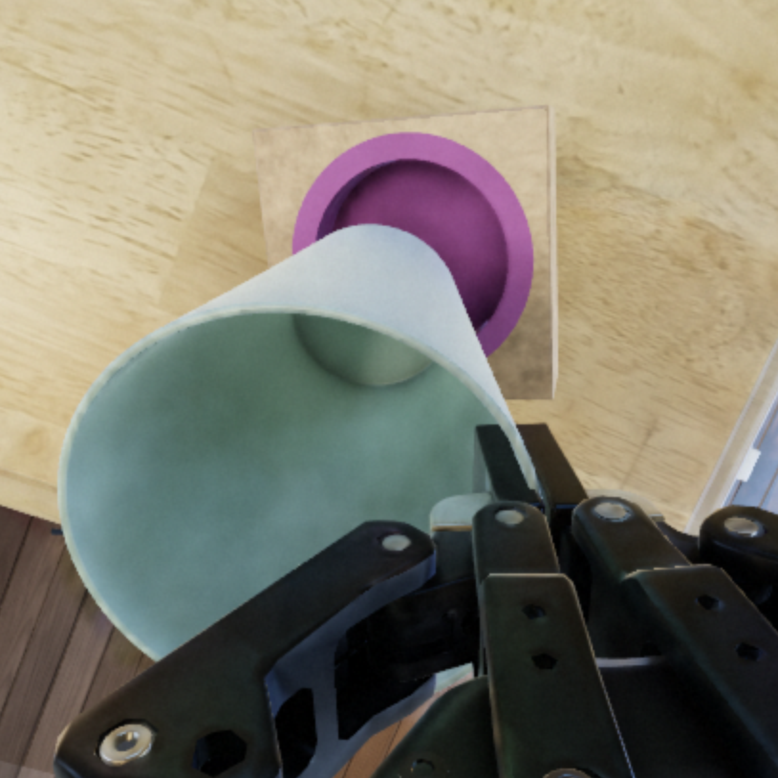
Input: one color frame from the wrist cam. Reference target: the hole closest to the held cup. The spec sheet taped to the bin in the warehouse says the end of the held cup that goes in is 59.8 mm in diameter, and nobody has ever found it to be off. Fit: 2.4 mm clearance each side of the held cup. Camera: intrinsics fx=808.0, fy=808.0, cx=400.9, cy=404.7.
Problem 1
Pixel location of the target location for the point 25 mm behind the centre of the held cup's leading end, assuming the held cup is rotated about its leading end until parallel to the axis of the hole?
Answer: (351, 325)
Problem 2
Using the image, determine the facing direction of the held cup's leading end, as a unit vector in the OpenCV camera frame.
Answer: [0.08, -0.43, 0.90]
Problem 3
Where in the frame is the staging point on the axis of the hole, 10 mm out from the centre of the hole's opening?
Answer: (401, 267)
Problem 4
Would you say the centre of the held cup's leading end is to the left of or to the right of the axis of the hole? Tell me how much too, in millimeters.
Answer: left, 10.2 mm
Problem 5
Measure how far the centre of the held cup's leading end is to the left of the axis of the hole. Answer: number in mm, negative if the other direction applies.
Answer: 10.2
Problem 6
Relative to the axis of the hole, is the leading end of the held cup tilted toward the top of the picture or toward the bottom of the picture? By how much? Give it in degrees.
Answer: up, 7°
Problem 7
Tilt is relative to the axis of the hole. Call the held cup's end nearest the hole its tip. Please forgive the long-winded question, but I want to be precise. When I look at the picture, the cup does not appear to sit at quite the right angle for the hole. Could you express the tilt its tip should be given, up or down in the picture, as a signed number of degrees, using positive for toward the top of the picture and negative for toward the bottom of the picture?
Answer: -7°
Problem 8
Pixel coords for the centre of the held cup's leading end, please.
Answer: (373, 308)
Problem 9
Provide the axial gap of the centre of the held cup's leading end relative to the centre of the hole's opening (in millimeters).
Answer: 6.7 mm
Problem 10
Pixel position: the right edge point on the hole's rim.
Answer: (508, 266)
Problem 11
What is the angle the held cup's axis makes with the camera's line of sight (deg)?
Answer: 20°
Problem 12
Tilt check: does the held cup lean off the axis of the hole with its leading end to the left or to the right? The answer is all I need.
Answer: left
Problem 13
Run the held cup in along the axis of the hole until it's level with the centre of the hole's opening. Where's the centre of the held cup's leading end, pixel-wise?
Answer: (378, 304)
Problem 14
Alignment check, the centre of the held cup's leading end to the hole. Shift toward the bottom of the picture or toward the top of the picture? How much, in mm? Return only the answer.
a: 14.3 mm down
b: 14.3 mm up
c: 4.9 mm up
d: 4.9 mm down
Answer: b
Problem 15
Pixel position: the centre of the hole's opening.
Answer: (408, 262)
